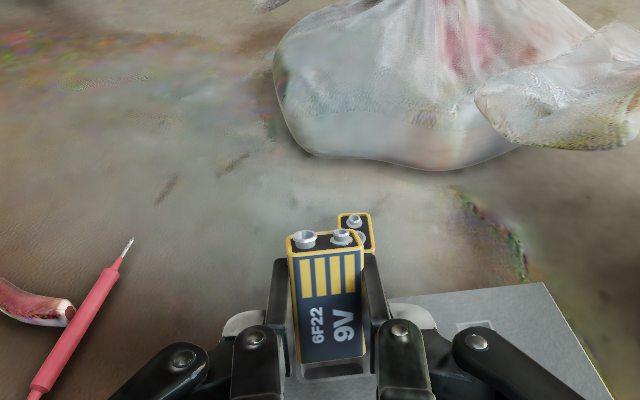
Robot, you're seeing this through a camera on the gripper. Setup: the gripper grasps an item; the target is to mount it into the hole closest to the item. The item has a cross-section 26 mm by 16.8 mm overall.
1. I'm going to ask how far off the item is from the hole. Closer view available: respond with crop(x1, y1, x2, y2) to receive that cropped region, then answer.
crop(190, 140, 450, 400)
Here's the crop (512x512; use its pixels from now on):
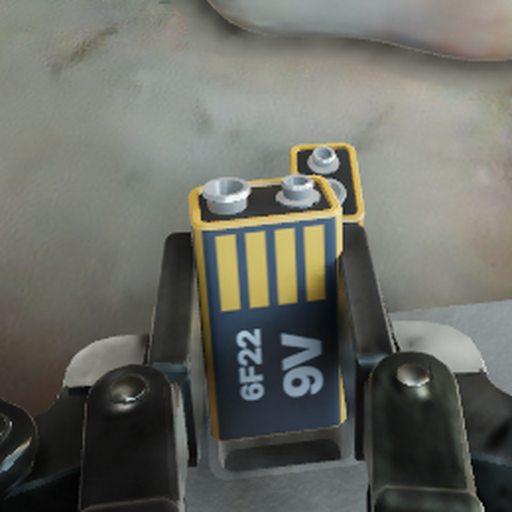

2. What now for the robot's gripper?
Tilt the item's upper end 23° towards the camera, pivoting on its bottom. Turn it 2° clockwise, as seen from its upper end. Move the item 2 mm right. Then guide it straight in.

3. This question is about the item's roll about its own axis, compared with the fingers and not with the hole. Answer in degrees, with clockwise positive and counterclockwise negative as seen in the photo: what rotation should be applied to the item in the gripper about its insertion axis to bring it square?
+7°

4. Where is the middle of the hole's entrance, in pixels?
[283, 422]

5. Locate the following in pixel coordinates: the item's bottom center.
[274, 406]

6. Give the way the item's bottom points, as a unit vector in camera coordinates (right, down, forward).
[0.05, 0.94, 0.34]

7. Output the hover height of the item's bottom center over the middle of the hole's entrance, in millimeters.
7 mm

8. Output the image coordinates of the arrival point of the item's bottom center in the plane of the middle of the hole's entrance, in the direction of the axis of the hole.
[275, 423]

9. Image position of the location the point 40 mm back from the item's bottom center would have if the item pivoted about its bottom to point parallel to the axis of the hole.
[269, 286]

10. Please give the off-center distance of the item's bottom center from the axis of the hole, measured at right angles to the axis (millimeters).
2 mm
